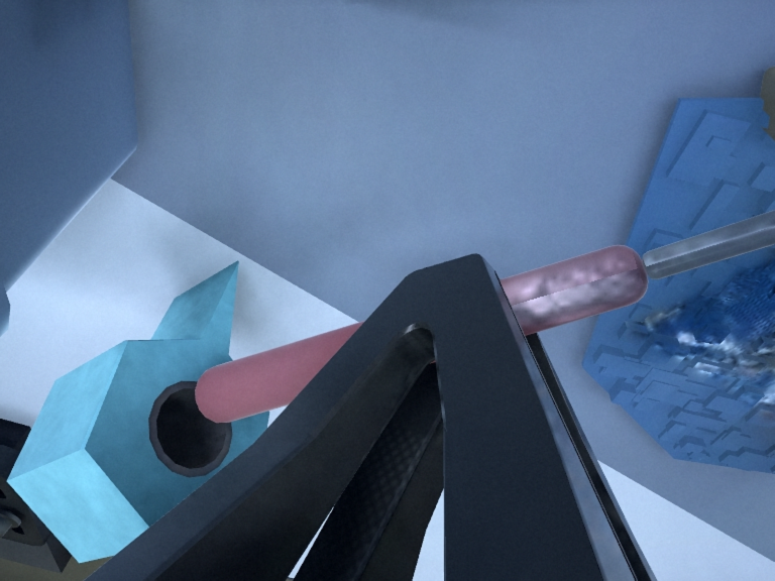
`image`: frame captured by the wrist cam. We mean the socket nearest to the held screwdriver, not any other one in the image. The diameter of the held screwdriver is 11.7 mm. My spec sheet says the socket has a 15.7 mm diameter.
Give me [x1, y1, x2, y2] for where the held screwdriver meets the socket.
[90, 290, 330, 530]
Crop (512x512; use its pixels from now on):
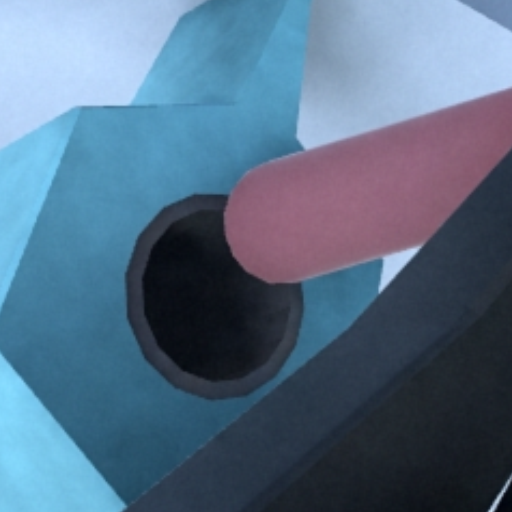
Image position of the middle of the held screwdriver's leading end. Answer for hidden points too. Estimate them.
[262, 227]
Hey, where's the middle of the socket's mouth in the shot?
[220, 293]
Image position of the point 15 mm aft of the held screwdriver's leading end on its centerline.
[371, 193]
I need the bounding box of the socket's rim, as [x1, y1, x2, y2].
[142, 210, 291, 382]
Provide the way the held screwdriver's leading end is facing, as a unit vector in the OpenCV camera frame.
[-0.82, 0.30, 0.48]
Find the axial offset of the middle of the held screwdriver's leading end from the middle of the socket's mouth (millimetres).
1
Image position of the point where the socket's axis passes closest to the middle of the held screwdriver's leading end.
[229, 289]
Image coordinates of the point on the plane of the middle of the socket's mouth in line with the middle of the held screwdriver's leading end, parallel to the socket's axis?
[253, 231]
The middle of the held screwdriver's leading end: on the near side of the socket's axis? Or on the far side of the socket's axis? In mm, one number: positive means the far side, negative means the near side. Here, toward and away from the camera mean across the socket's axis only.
6
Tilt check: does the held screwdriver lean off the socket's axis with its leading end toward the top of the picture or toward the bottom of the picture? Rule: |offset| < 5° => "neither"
neither
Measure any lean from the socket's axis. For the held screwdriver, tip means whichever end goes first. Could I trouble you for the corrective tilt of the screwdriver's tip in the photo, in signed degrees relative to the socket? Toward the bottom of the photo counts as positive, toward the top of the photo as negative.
+4°
